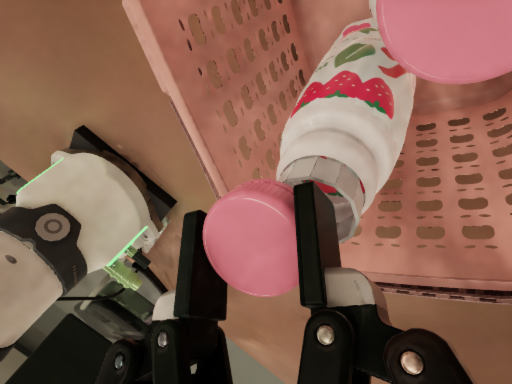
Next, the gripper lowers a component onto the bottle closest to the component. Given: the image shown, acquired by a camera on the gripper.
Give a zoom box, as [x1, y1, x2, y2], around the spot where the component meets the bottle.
[120, 60, 410, 350]
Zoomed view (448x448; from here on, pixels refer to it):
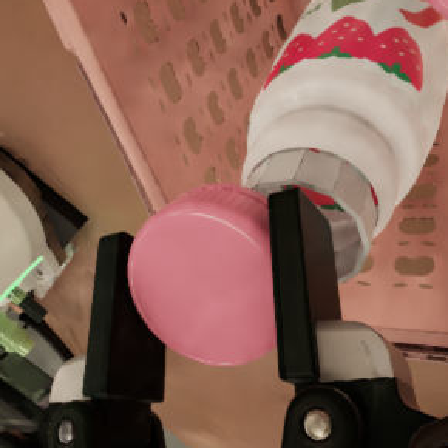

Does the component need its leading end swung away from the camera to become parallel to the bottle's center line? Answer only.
No

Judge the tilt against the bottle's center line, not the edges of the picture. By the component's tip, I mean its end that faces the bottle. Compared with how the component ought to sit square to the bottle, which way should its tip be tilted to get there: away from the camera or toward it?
Toward it

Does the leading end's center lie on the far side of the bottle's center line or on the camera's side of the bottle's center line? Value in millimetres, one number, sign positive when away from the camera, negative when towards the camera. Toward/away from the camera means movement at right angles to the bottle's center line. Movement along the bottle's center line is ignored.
8.8

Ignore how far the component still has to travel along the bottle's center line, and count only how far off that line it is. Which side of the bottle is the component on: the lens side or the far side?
the far side

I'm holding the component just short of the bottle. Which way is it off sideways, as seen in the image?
Left.

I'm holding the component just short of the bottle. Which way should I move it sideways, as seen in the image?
Right.
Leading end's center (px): [227, 262]
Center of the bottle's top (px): [296, 238]
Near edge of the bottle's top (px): [322, 187]
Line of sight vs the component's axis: 31°
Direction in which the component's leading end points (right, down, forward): [0.36, -0.29, 0.88]
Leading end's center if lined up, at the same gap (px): [286, 262]
